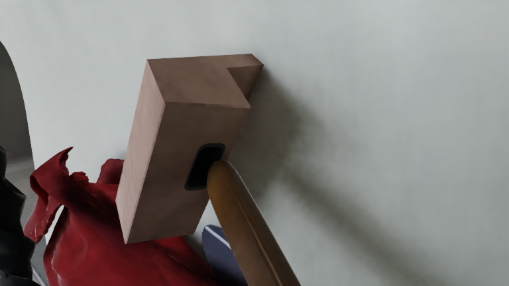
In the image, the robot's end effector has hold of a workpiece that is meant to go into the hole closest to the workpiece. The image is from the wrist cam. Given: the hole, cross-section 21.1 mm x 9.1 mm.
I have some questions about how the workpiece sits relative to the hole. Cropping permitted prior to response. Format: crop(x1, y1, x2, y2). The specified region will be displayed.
crop(130, 66, 350, 286)
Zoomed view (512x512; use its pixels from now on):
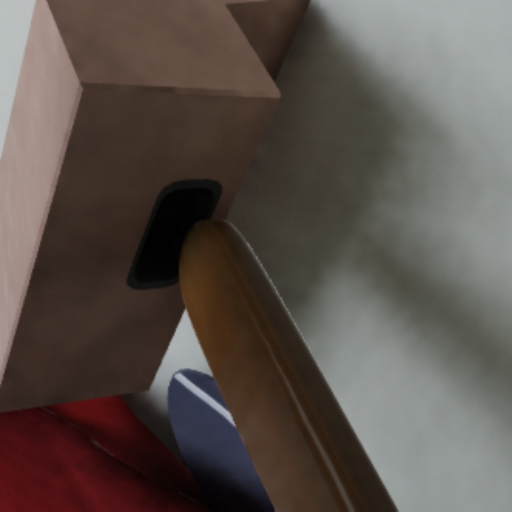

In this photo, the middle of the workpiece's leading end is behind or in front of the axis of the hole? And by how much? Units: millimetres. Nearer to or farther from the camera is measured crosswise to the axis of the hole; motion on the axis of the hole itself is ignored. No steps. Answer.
Behind, 1.2 mm

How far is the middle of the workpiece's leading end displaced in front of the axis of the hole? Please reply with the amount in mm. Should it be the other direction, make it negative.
-1.2
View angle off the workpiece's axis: 49 deg
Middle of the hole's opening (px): (173, 236)
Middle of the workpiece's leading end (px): (196, 237)
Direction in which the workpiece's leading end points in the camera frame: [-0.40, -0.63, 0.67]
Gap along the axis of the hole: 1.0 mm
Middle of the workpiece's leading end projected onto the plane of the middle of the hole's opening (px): (194, 232)

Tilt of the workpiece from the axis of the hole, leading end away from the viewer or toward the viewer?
Away
